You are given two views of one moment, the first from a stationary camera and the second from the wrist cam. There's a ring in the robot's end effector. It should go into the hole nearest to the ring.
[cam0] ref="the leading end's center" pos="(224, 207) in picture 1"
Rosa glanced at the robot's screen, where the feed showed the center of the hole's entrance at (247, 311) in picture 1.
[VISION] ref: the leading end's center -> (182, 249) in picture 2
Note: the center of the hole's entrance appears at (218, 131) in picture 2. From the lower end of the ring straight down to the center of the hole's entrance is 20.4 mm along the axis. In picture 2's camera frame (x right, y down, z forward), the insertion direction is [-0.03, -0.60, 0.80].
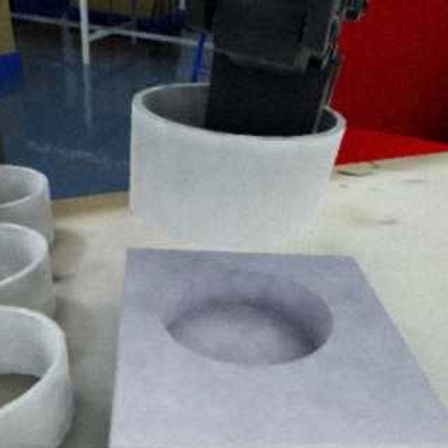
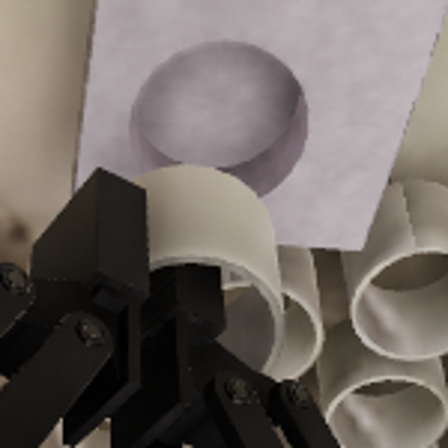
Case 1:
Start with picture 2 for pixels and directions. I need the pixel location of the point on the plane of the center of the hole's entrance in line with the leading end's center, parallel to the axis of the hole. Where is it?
(179, 159)

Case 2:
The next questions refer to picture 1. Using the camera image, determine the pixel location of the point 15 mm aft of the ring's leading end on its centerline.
(238, 125)

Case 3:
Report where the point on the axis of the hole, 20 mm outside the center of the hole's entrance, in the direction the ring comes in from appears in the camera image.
(265, 226)

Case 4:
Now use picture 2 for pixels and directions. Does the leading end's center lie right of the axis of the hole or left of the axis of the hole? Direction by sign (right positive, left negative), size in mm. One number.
-6.7

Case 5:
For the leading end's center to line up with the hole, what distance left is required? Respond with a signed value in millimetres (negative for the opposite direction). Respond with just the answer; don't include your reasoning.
-6.7

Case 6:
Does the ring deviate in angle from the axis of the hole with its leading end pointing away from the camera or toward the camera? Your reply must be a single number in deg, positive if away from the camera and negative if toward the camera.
1

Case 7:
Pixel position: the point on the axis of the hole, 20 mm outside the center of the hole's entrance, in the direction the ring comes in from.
(225, 219)

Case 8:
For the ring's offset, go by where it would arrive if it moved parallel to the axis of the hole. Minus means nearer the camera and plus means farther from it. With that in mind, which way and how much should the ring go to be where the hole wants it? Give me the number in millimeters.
-5.5 mm

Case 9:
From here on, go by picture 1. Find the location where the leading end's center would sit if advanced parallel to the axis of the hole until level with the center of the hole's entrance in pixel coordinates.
(211, 293)

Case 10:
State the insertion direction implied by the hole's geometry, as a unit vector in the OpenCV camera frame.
[-0.09, 0.79, 0.61]

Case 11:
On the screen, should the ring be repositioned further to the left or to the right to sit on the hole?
It should be repositioned further to the right.

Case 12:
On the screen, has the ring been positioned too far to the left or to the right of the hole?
It has been positioned too far to the left.
